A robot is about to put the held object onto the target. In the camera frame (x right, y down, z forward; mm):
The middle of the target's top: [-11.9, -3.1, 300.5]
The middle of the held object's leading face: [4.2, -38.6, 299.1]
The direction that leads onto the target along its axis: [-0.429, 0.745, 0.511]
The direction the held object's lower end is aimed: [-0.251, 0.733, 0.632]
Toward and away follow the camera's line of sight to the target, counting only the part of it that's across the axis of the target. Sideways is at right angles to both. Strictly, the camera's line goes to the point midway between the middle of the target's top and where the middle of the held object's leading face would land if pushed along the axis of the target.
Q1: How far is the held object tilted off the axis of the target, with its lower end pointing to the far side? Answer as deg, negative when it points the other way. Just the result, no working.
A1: 9
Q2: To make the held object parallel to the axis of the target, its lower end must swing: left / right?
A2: left
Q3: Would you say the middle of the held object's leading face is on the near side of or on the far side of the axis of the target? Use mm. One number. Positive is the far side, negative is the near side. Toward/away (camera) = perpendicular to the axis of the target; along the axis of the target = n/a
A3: 19
